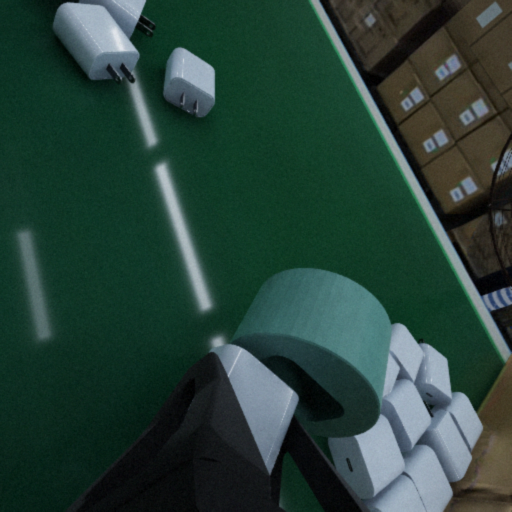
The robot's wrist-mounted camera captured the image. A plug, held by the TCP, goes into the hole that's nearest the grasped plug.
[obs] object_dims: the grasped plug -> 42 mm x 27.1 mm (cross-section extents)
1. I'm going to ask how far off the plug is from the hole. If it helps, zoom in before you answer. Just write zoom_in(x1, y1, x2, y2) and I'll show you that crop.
zoom_in(60, 212, 360, 512)
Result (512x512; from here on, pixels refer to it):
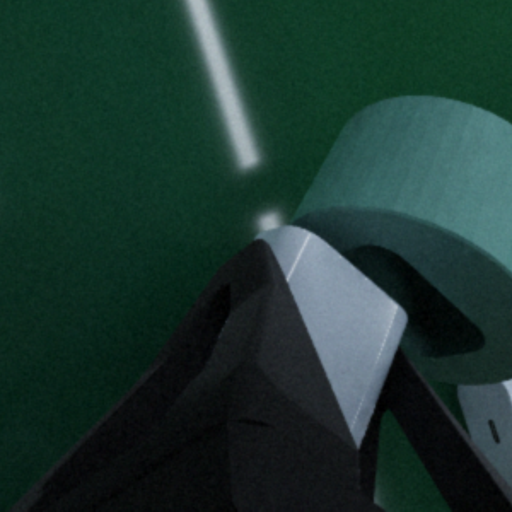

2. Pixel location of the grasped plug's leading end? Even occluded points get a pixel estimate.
[331, 276]

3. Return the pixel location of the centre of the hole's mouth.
[402, 304]

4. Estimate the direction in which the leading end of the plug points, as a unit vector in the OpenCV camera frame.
[0.42, -0.67, 0.61]

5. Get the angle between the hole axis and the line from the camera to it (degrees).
60 degrees

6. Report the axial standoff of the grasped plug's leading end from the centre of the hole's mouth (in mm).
4 mm

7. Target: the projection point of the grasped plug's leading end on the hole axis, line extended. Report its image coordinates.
[397, 318]

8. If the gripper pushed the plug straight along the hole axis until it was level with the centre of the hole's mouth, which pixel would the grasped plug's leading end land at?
[337, 263]

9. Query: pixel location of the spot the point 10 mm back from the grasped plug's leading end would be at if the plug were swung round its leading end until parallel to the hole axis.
[316, 309]

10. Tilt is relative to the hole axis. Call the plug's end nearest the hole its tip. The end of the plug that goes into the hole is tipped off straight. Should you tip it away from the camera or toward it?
away

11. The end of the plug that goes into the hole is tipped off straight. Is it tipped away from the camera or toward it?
toward

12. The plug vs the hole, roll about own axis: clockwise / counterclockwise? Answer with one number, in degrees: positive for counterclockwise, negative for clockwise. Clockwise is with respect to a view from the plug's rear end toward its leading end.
-3

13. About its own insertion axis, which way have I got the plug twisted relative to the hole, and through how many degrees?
Clockwise, through 3 degrees.

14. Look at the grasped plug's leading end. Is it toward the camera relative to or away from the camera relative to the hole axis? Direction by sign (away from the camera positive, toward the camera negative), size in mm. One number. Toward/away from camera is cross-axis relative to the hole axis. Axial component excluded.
-5

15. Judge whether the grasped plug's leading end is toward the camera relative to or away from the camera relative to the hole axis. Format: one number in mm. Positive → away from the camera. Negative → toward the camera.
-5

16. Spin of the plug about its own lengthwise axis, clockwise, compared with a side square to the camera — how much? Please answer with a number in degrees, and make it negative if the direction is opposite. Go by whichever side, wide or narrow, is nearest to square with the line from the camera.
29
